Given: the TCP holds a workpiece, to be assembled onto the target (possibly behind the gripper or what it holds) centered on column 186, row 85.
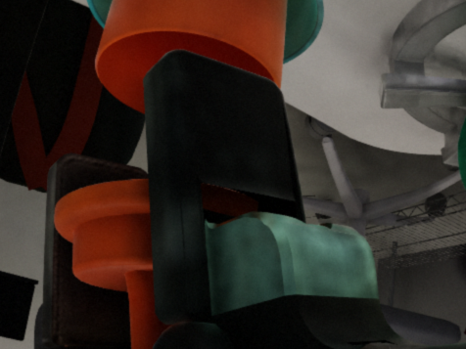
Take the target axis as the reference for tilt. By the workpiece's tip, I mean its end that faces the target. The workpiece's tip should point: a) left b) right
b

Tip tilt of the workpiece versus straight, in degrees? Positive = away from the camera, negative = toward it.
+2°

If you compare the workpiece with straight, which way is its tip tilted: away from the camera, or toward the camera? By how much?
Away from the camera, 2 degrees

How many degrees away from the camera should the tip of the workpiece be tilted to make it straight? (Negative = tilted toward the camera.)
-2°
